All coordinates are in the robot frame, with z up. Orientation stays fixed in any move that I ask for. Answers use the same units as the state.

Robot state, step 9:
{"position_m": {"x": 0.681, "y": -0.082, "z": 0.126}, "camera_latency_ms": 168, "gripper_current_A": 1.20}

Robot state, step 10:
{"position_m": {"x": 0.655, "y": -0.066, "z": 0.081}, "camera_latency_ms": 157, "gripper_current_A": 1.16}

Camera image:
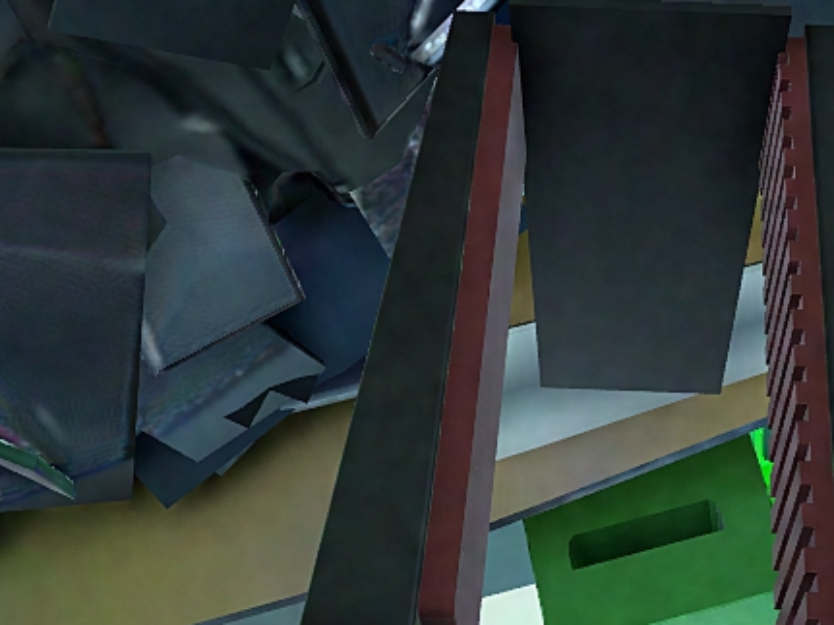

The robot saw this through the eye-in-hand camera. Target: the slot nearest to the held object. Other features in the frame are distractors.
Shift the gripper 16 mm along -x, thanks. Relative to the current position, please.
{"x": -0.016, "y": 0.000, "z": 0.000}
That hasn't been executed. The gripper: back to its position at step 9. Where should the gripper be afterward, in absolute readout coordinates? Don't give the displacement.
{"x": 0.681, "y": -0.082, "z": 0.126}
